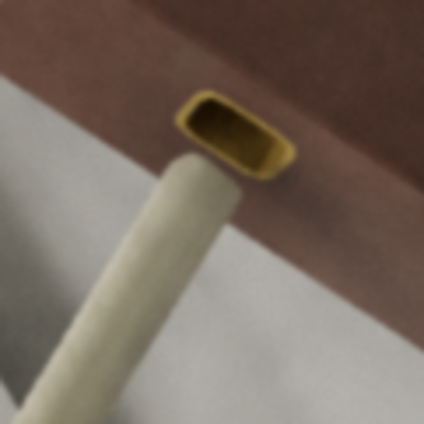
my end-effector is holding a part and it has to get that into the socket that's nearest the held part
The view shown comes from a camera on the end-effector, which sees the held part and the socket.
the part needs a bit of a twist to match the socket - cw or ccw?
ccw
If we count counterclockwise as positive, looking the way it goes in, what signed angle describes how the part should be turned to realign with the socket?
10°
